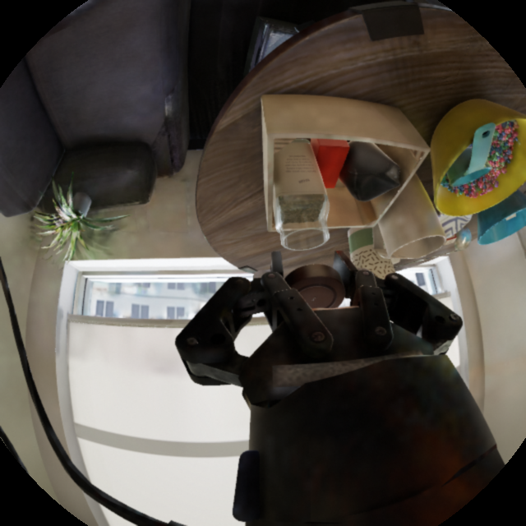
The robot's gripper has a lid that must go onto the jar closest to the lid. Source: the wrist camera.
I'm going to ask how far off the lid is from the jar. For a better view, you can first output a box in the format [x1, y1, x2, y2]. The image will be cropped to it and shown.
[230, 180, 370, 320]
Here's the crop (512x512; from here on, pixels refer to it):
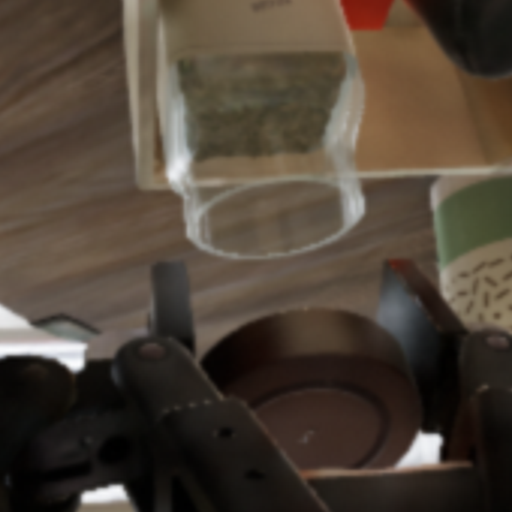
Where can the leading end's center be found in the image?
(299, 391)
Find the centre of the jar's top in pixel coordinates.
(276, 221)
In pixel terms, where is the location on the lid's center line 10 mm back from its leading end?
(306, 430)
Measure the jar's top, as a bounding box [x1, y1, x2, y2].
[188, 175, 364, 258]
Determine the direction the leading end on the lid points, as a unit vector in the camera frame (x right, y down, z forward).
[0.02, -0.65, 0.76]
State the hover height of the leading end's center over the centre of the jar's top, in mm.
37 mm
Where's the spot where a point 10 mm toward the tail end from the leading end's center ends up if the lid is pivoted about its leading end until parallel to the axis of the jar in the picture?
(305, 441)
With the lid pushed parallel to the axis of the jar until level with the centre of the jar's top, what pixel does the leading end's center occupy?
(272, 221)
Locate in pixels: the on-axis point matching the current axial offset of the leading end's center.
(303, 391)
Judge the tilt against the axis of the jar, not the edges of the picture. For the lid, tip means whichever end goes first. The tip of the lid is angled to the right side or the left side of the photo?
It is angled to the left side.
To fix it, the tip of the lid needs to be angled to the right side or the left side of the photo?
It needs to be angled to the right side.
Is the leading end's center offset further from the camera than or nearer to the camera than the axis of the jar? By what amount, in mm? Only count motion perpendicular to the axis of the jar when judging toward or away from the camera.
0 mm
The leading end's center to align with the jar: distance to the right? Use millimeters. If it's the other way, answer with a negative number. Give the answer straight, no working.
1
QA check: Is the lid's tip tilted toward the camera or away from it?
The tip is tilted 29° away from the camera.
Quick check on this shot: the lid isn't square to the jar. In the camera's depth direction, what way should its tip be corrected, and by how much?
Toward the camera, 29°
